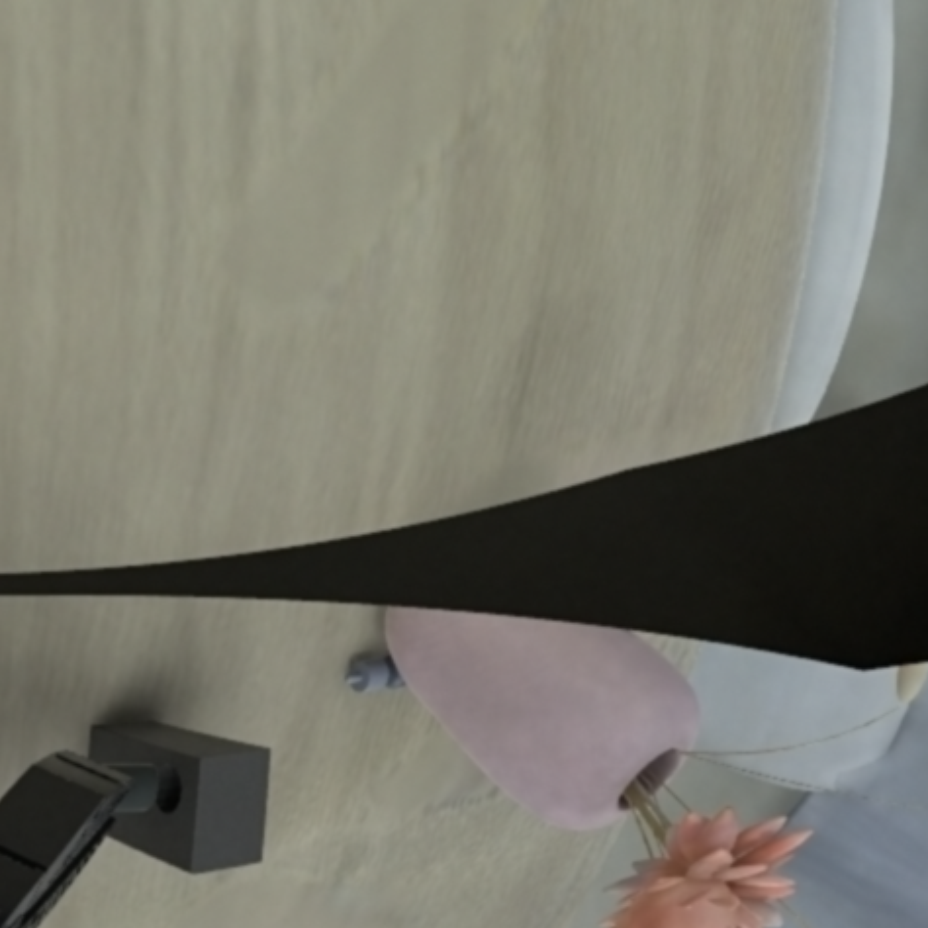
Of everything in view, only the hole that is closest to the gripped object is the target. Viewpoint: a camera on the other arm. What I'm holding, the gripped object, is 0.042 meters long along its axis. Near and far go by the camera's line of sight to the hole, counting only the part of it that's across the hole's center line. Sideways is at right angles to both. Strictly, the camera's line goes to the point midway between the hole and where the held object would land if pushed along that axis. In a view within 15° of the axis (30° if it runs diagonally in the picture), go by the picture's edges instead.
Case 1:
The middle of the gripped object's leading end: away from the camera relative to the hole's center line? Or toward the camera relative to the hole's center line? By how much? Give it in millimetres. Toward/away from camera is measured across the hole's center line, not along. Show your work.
Leading end at (150, 787), hole at (167, 788)
Gap along the axis ≈ 7.5 mm
Pushed straight in, it lands at (170, 785)
Its miss has a component of 3.4 px toward the camera
Scale that way ≈ 1.43 px/mm
Offset = 3.4 / 1.43 = 2.4 mm
Final answer: Toward, 2.4 mm
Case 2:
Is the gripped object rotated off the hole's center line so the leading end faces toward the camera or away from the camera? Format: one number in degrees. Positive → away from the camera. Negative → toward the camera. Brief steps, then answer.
If it were straight, the gripped object would be seen about 62° from end-on
It's seen about 72° from end-on
Its tail end leans 72 - 62 = 10° away from the camera, so its leading end points toward the camera
Final answer: -10
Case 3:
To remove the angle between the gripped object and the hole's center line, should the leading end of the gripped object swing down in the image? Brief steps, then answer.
Leading end at (150, 787)
10 mm back along its center line: (122, 786)
If it were straight, that would be at (123, 790)
The difference has a component of 4.1 px up in the image
At about 2.58 px/mm, that's 4.1 / 2.58 = 1.6 mm
Its tail end leans asin(1.6 / 10) = 9° that way, so its leading end points down in the image
Final answer: No
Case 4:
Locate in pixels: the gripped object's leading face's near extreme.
(159, 785)
